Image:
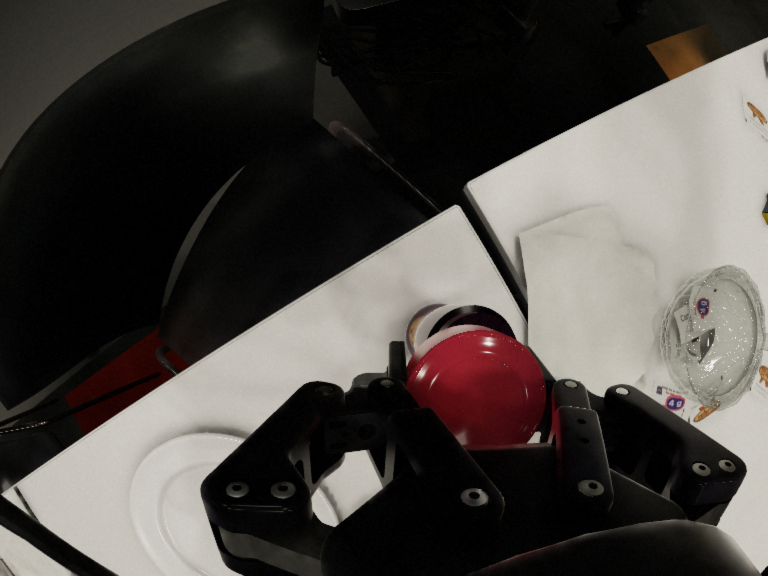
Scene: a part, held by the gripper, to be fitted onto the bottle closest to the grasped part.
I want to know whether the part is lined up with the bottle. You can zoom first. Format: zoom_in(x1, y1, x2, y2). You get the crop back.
zoom_in(290, 190, 580, 480)
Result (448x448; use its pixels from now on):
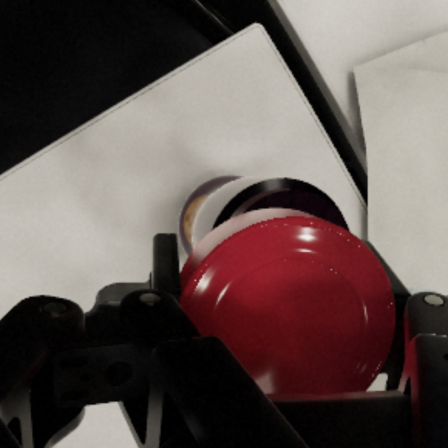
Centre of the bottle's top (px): (291, 257)
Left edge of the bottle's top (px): (223, 259)
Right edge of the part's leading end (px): (366, 302)
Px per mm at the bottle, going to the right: 3.1
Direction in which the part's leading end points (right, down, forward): [0.02, 0.00, 1.00]
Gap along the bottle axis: 35.3 mm
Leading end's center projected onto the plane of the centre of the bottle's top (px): (243, 281)
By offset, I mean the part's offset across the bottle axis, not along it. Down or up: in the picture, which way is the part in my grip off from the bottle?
down
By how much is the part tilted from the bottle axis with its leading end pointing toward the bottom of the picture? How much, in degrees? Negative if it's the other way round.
-2
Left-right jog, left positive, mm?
-15.1 mm
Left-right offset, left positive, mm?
15.1 mm
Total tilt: 4°
